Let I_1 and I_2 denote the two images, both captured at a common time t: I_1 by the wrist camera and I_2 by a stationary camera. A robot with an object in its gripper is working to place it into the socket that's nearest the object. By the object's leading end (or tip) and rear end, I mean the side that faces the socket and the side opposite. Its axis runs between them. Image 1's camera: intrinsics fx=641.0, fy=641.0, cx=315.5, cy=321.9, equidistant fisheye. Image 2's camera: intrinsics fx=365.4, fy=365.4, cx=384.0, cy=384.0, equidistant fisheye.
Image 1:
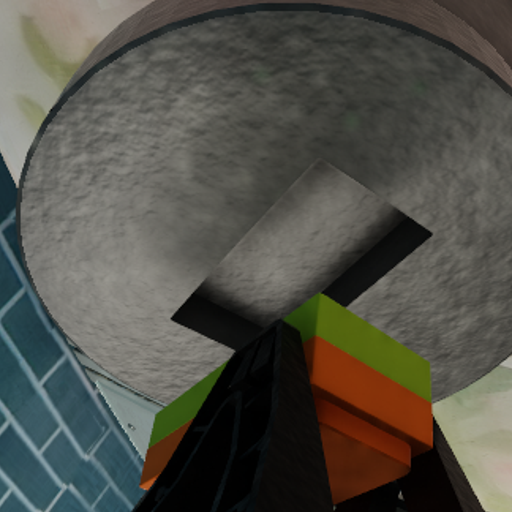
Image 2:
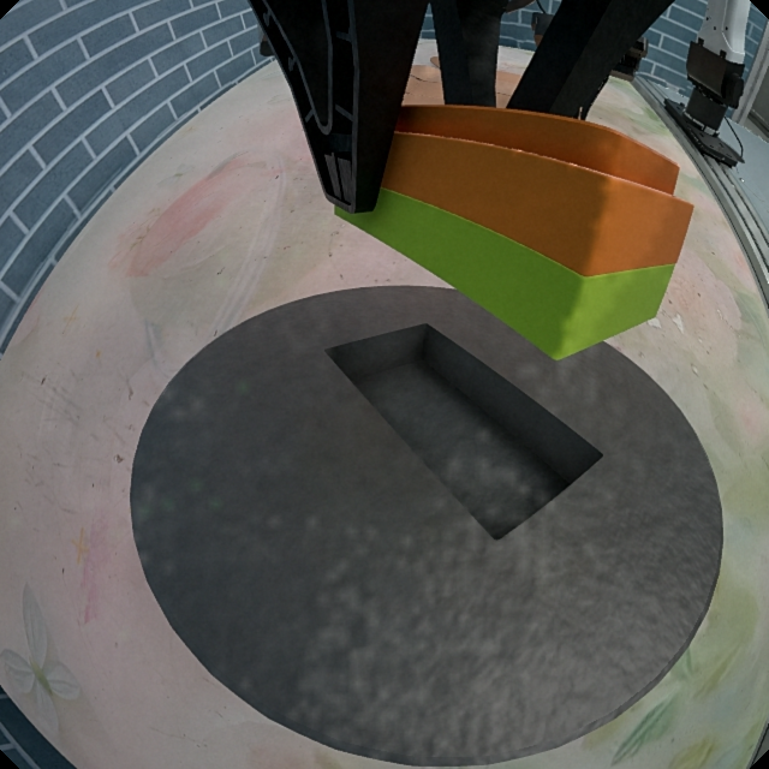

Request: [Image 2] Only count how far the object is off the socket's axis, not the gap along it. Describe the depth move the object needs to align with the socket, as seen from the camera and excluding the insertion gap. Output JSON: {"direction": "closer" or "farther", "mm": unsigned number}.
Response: {"direction": "farther", "mm": 1.8}

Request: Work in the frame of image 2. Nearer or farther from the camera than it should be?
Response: nearer

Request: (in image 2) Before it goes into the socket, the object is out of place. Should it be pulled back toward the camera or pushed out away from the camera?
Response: Pushed out

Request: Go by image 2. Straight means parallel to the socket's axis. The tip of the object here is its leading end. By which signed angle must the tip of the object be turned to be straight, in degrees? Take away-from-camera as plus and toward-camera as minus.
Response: -4°

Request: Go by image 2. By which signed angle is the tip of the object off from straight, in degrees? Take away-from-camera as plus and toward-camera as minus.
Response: +4°

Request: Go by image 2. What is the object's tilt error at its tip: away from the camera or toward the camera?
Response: The tip is off by 4° away from the camera.
